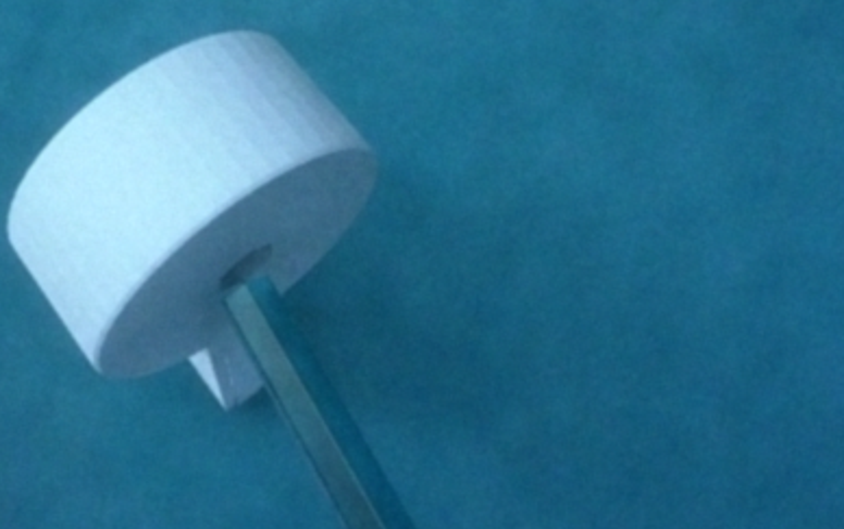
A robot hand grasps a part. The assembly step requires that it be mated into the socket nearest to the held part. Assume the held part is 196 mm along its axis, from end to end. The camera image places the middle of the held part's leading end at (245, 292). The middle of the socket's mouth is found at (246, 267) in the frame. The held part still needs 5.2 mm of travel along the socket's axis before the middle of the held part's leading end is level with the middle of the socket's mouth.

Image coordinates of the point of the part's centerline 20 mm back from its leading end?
(315, 416)
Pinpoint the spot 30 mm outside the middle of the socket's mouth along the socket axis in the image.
(371, 429)
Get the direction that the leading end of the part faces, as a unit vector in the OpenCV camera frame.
[-0.50, -0.75, 0.44]
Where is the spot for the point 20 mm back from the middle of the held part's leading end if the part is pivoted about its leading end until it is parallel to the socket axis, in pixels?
(332, 406)
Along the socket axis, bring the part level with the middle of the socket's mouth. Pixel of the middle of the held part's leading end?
(223, 264)
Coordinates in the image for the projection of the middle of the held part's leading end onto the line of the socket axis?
(266, 294)
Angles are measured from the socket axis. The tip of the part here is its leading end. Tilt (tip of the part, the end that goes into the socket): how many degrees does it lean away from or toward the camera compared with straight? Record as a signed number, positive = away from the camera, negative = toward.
3.3°
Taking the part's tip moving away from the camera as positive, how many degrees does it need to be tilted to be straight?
-3.3°
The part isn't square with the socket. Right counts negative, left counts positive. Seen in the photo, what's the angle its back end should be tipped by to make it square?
-7.3°
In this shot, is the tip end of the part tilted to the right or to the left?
It's tilted to the right.
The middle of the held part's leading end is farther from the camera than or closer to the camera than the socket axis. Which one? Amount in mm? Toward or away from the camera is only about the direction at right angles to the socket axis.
7.9 mm closer
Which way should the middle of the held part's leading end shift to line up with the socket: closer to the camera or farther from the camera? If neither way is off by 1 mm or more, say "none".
farther
